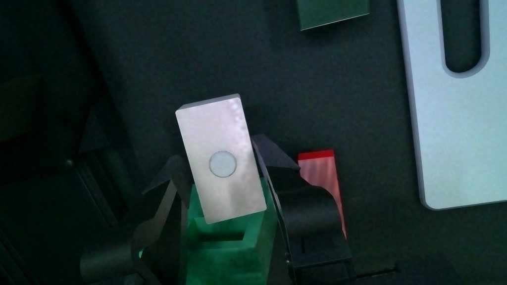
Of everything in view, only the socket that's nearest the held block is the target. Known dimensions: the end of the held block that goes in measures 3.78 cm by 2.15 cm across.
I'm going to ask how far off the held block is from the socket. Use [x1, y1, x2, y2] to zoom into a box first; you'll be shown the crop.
[110, 50, 330, 270]
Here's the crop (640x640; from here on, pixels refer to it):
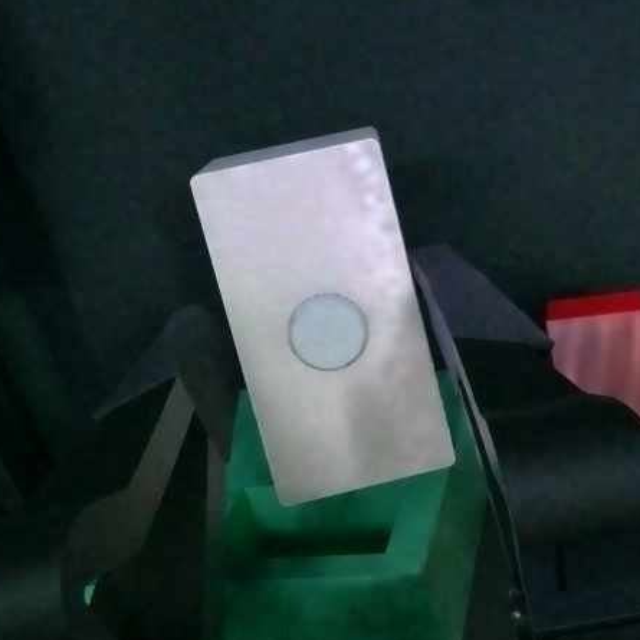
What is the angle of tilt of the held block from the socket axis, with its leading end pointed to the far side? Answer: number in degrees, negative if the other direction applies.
-4
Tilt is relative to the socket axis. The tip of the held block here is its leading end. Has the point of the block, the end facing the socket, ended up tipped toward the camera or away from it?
Toward the camera
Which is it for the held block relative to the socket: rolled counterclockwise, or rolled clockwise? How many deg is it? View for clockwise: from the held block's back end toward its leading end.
Counterclockwise, 16 degrees
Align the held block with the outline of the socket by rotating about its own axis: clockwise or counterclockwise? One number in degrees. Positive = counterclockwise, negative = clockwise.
-16
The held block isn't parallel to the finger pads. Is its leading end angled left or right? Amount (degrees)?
Left, 1 degree
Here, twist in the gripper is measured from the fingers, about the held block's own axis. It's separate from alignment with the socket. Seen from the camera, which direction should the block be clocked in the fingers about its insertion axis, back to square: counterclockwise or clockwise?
clockwise
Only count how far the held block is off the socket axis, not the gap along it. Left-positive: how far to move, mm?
15.7 mm
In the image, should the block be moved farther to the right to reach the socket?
No
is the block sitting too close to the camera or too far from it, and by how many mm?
too close to the camera, 4.8 mm
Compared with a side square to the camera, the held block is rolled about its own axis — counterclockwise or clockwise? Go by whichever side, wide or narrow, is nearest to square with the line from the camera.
Clockwise
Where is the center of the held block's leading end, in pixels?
(367, 464)
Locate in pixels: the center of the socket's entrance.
(308, 517)
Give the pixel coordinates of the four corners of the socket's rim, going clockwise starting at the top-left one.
(244, 487), (409, 476), (385, 553), (200, 561)
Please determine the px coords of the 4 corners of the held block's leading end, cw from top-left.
(288, 458), (444, 425), (454, 471), (280, 508)
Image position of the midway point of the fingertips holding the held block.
(325, 288)
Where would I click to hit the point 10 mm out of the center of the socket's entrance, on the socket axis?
(297, 480)
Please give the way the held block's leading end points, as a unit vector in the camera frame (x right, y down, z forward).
[0.20, 0.94, 0.27]
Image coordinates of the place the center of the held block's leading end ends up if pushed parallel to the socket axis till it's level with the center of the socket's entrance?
(378, 507)
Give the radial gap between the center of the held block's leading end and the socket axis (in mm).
16.4 mm
